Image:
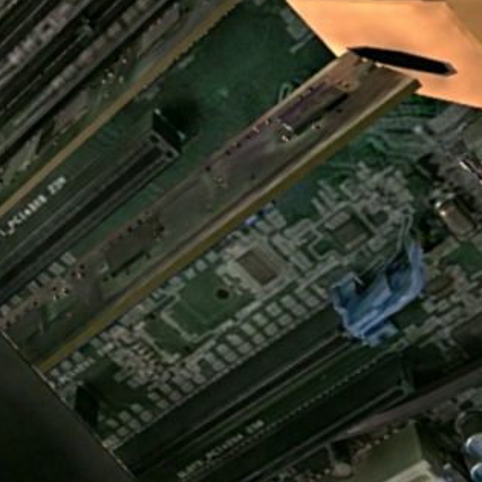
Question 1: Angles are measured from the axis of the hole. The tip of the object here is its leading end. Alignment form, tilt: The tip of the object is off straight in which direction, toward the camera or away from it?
The tip is off straight by 3° toward the camera.
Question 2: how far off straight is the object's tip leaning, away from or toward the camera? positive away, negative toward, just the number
-3°
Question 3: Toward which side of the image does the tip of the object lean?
Right
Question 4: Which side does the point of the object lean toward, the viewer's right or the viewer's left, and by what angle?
The viewer's right, 8°
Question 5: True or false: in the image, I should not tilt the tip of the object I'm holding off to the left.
False
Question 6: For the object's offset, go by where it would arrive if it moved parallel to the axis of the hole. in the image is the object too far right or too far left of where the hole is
too far left
